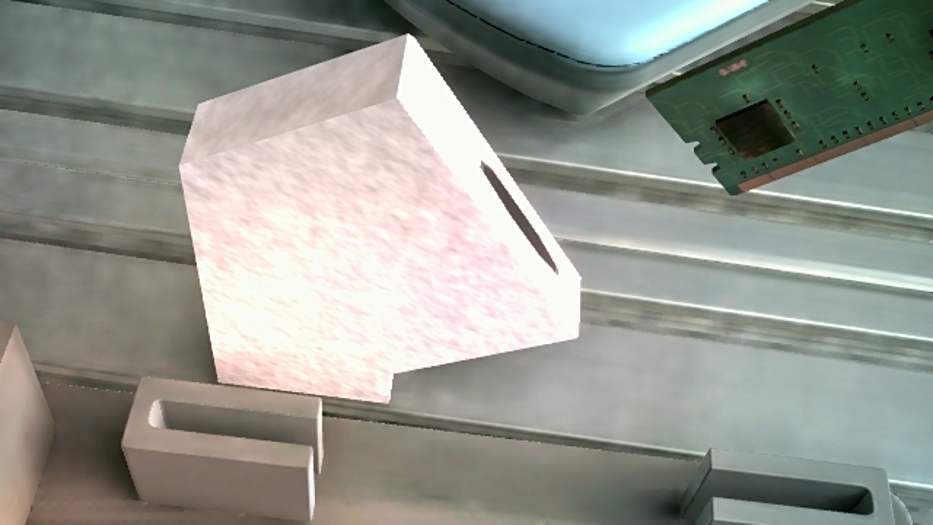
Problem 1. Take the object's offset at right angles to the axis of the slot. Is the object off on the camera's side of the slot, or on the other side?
the other side
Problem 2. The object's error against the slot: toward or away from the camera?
Away
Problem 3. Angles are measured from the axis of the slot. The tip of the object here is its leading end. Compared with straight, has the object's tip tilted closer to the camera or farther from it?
Farther from the camera.
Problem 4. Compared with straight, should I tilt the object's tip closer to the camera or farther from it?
Closer to the camera.
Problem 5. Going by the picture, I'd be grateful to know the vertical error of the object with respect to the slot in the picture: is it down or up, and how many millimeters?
Up, 5.7 mm
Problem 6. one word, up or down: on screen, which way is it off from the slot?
up
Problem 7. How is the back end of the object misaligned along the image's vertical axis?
Tilted up
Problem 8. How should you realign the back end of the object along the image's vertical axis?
Tilt it down
